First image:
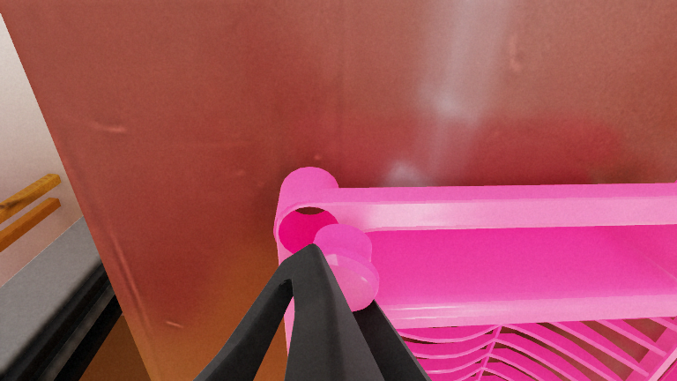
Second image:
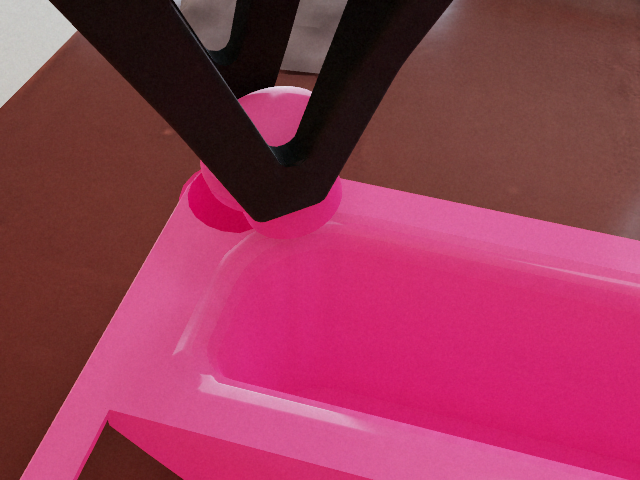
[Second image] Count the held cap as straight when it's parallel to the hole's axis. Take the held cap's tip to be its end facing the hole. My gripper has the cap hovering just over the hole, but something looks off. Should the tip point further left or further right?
Further left.

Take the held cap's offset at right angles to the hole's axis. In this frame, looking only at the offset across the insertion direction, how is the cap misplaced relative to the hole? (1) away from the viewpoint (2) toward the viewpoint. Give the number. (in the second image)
2

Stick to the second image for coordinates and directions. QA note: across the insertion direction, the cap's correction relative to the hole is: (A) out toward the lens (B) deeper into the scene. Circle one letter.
B

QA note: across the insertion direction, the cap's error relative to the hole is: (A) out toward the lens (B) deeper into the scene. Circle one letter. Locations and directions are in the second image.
A

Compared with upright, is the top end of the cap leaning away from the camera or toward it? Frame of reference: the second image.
toward

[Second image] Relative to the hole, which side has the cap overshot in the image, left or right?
Right

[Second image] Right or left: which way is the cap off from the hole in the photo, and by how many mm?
Right, 11.5 mm

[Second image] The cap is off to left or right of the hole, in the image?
Right
